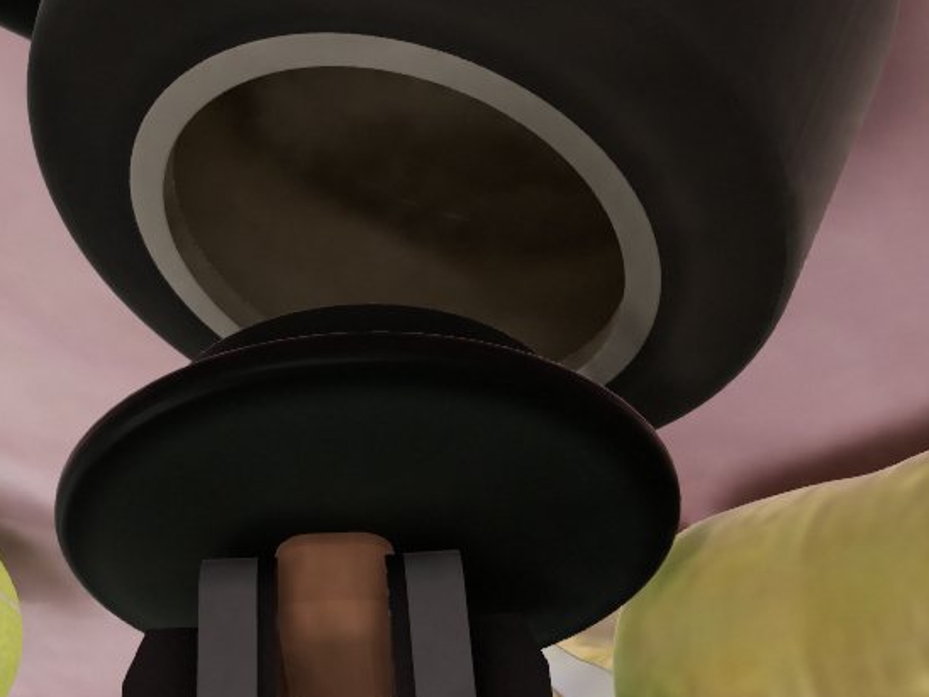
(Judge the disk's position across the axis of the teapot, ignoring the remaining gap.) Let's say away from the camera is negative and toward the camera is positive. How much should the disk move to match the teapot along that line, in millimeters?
+1.9 mm
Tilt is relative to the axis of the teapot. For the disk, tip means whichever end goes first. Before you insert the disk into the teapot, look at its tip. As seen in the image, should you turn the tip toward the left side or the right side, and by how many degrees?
The right side, 15 degrees
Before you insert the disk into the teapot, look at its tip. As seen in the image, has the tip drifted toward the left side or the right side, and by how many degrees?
The left side, 15 degrees
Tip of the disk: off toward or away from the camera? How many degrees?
Away, 3°
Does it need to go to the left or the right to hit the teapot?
left
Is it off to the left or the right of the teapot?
right
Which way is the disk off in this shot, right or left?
It's off to the right.
